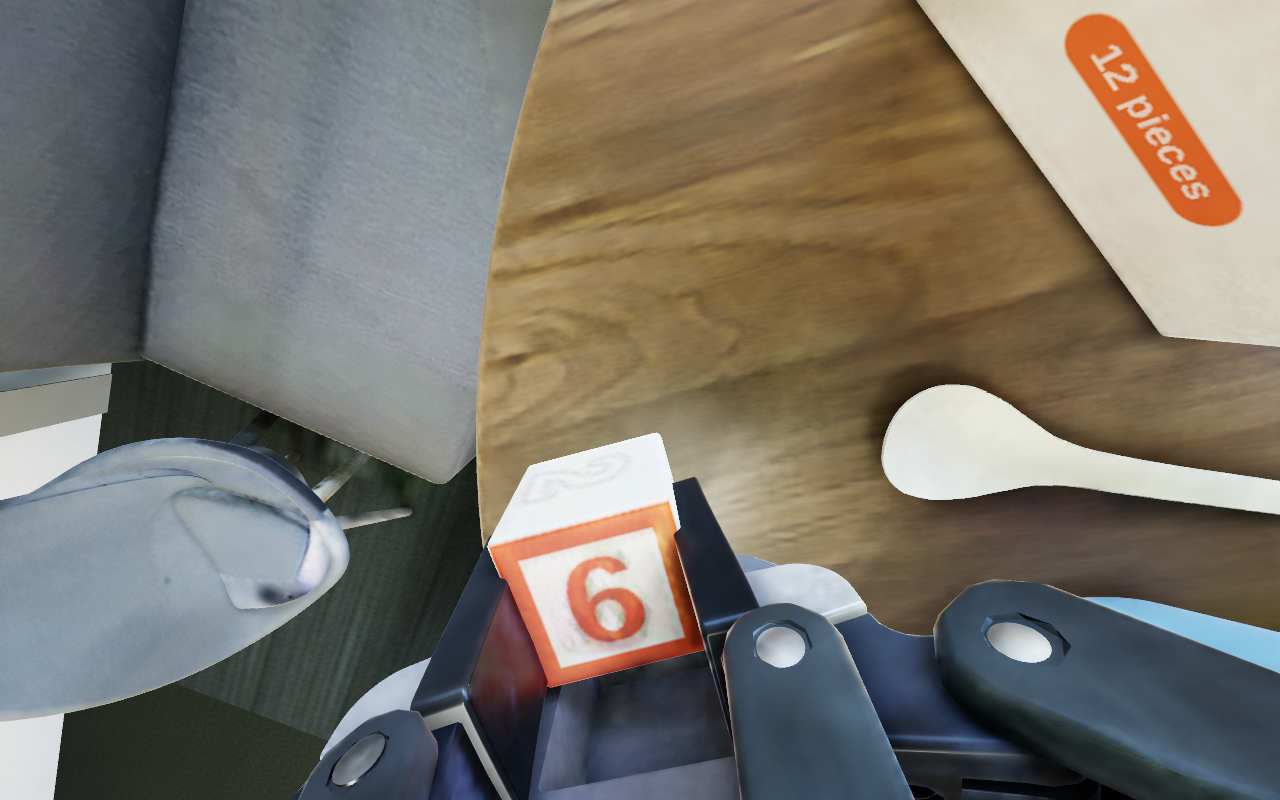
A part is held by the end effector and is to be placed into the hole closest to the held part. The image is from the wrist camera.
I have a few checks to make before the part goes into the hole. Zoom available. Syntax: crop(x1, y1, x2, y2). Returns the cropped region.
crop(360, 270, 890, 800)
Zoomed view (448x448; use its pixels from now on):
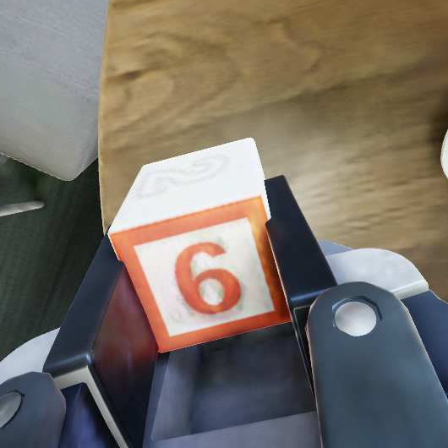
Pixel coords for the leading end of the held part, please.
x=228, y=285
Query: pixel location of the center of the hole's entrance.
x=245, y=340
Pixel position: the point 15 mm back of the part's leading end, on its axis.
x=210, y=232
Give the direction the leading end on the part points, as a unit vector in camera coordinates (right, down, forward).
[0.26, 0.93, 0.26]
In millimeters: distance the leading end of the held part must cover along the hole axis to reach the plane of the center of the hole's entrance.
5.3 mm
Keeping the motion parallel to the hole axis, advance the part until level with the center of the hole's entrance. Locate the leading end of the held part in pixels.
x=233, y=304
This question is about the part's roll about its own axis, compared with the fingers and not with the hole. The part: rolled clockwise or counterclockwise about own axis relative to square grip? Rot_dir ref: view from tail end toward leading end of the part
clockwise
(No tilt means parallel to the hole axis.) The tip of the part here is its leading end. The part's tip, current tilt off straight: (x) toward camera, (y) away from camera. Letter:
y
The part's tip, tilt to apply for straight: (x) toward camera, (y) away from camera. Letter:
x
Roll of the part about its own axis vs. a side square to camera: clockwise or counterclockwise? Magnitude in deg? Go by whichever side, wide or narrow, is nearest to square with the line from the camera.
clockwise, 13 deg
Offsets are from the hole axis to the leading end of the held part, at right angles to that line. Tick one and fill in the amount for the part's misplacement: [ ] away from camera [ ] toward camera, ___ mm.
Away from camera, 11.6 mm
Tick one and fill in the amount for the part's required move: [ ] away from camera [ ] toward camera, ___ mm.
Toward camera, 11.6 mm
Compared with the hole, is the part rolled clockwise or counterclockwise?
counterclockwise
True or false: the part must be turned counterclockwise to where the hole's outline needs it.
False
